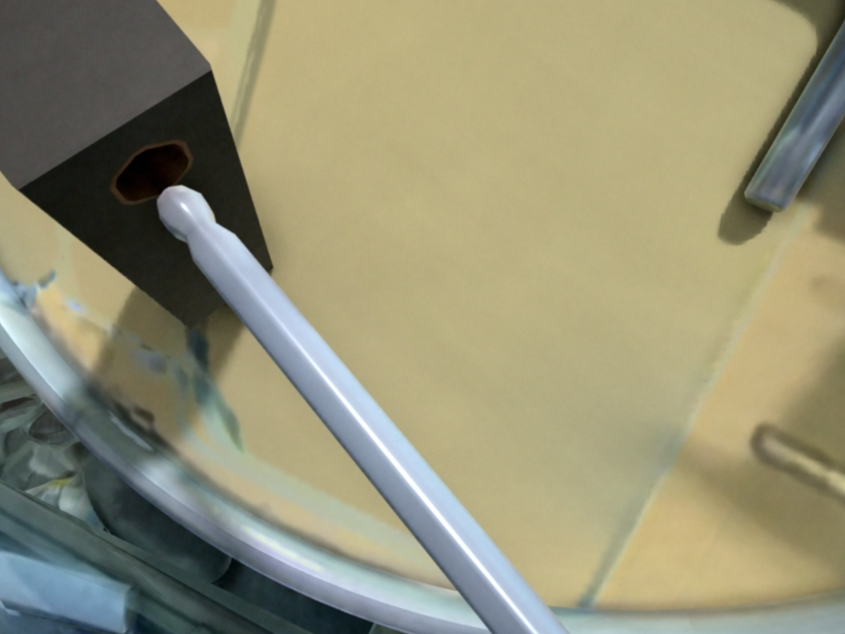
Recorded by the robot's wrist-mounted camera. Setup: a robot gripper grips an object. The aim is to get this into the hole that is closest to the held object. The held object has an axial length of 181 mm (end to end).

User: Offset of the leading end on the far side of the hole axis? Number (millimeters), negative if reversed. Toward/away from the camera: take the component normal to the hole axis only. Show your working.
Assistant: Leading end at (173, 198), hole at (153, 173)
Gap along the axis ≈ 6.8 mm
Pushed straight in, it lands at (143, 162)
Its miss has a component of 14.9 px towards the camera
Scale that way ≈ 4.0 px/mm
Offset = 14.9 / 4.0 = 3.7 mm
Answer: -3.7
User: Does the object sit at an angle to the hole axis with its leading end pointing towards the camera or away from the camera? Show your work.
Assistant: If it were straight, the object would be seen about 63° from end-on
It's seen about 52° from end-on
Its tail end leans 63 - 52 = 11° towards the camera, so its leading end points away from the camera
Answer: away
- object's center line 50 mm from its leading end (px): (408, 483)
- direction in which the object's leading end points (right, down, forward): [-0.65, -0.72, 0.24]
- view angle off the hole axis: 60 deg
